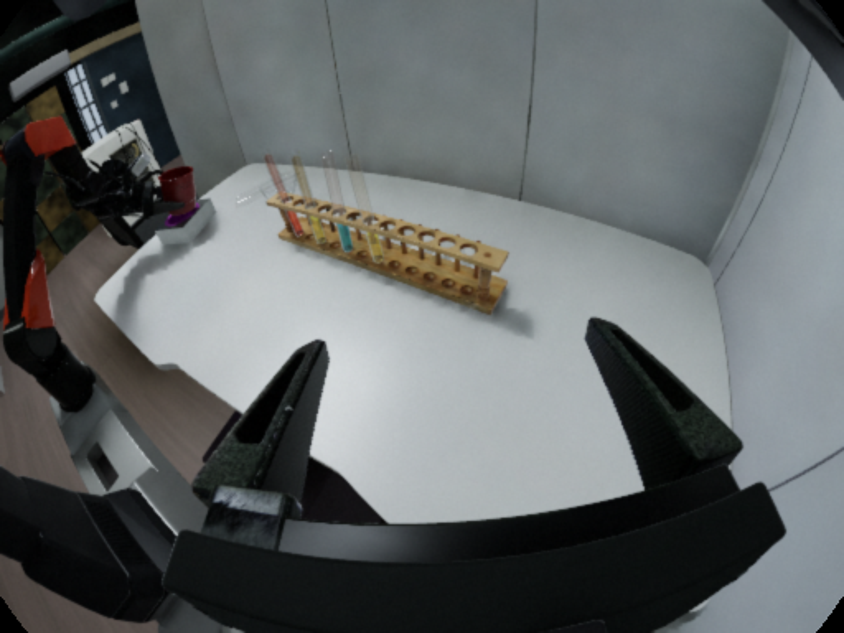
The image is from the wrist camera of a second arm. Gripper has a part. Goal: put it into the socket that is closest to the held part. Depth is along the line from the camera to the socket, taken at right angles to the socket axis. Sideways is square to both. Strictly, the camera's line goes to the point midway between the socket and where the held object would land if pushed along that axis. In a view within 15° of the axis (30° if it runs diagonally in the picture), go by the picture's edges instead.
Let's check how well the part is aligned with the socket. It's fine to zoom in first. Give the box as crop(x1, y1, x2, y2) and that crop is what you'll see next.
crop(90, 140, 260, 310)
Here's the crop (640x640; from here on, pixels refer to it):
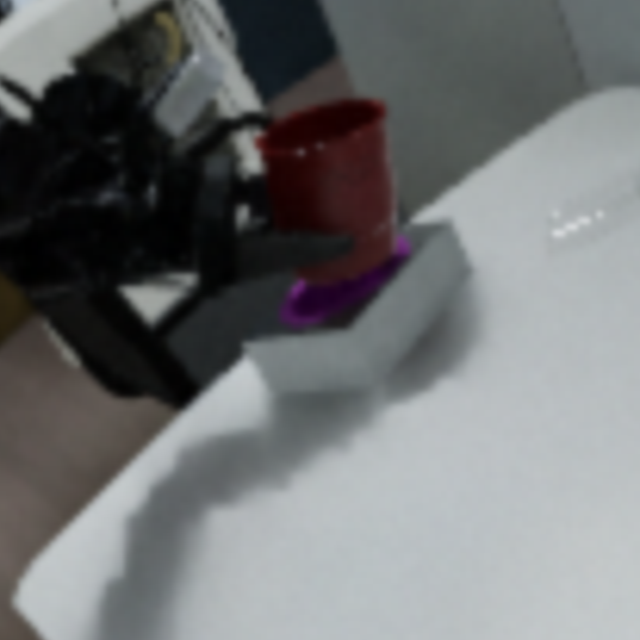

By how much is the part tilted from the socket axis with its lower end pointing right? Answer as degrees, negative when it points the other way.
-13

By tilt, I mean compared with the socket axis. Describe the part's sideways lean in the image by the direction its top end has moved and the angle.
Right, 13°

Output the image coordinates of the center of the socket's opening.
x=343, y=279

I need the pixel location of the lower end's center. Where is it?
x=345, y=258

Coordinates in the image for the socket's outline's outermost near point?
x=352, y=298

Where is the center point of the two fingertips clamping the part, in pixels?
x=353, y=217

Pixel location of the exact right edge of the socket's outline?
x=395, y=247

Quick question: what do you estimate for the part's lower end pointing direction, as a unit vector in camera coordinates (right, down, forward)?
[-0.16, 0.72, 0.68]

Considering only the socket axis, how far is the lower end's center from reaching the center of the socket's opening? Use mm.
Can't tell exactly from this far: probably 0 to 26 mm. A closer look would help.

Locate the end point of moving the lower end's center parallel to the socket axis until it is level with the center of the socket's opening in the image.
x=355, y=278
